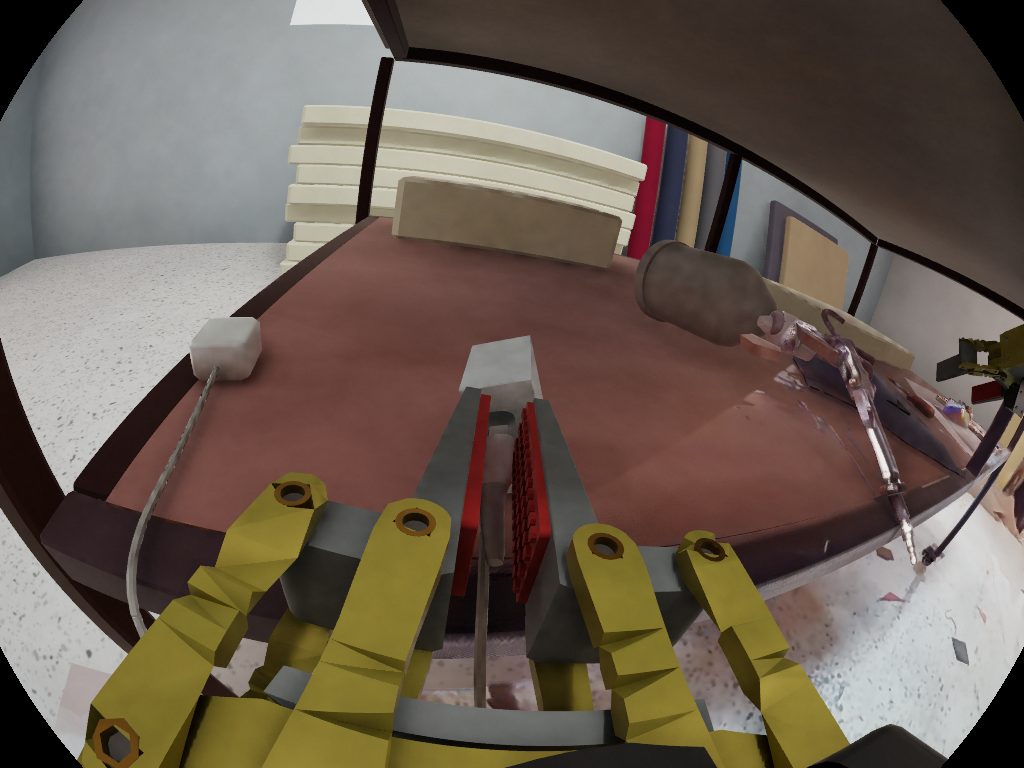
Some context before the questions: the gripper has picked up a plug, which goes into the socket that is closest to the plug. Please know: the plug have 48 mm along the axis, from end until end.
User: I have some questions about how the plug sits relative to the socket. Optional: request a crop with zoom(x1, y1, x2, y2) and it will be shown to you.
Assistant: zoom(400, 330, 600, 530)
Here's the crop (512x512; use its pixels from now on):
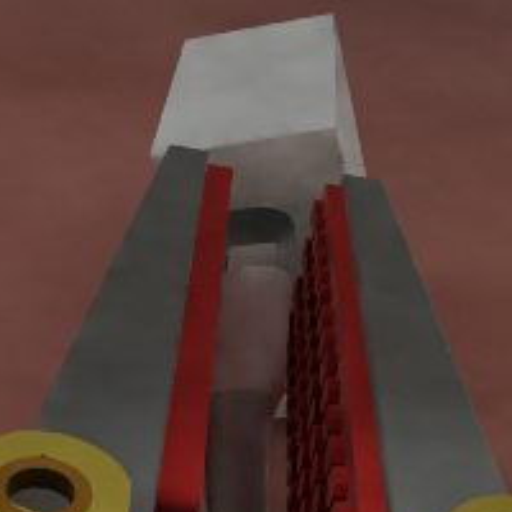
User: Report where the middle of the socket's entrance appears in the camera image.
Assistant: [249, 234]
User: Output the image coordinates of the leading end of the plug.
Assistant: [254, 247]
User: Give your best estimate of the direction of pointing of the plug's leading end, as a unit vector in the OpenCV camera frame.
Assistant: [0.02, -0.56, 0.83]
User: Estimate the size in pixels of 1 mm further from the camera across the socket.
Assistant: 5.8
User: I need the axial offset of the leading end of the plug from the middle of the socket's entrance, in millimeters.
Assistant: 11 mm
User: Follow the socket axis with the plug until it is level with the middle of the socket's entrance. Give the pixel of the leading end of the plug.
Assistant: [258, 202]
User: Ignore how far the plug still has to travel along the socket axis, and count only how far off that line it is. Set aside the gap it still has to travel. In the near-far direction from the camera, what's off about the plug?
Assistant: It's too near the camera.
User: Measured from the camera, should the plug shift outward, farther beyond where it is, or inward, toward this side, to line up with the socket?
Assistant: Outward
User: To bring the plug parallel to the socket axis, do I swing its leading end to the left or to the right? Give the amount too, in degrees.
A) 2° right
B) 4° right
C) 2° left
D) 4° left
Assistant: A
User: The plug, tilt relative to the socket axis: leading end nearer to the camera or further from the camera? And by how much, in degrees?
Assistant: nearer, 5°
